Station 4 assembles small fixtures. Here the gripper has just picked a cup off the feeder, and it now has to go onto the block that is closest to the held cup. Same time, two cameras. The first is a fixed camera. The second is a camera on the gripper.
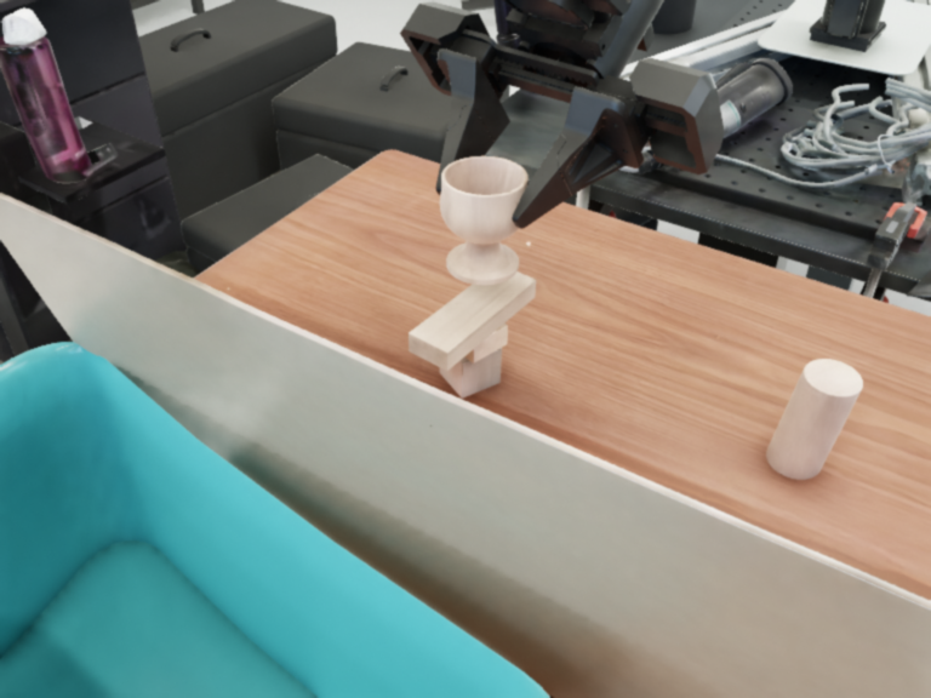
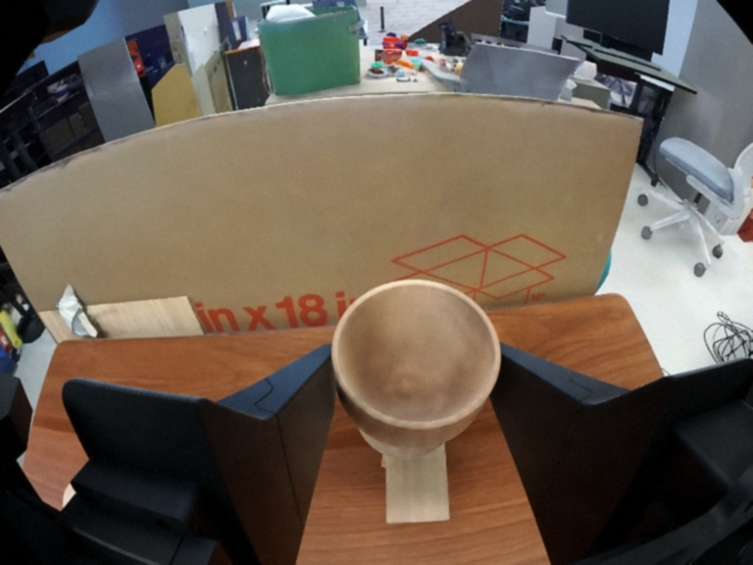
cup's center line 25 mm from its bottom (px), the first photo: (483, 227)
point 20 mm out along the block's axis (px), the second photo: (418, 421)
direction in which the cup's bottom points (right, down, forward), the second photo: [0.02, 0.63, 0.78]
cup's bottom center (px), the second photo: (405, 410)
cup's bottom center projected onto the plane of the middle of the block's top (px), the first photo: (481, 309)
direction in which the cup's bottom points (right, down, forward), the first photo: [-0.01, 0.78, 0.62]
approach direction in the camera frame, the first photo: [-0.01, 0.77, 0.64]
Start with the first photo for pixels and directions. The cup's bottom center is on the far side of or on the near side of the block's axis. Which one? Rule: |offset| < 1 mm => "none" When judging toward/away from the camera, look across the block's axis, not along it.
near side
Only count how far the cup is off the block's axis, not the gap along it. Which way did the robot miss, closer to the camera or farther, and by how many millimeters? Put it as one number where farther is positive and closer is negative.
-4.4 mm
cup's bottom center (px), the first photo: (482, 265)
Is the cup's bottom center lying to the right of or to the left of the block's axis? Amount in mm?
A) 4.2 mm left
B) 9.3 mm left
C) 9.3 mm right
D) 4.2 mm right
D
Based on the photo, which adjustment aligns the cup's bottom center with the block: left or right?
left
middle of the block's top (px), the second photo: (414, 432)
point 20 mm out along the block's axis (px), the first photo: (475, 277)
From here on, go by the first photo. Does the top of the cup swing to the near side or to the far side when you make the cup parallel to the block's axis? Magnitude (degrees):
1 degree to the near side
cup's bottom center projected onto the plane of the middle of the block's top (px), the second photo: (402, 431)
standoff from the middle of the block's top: 31.7 mm
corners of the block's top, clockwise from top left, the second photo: (384, 354), (437, 353), (450, 520), (385, 523)
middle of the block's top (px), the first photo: (474, 304)
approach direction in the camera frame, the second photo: [0.03, 0.64, 0.77]
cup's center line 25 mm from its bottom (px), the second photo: (409, 389)
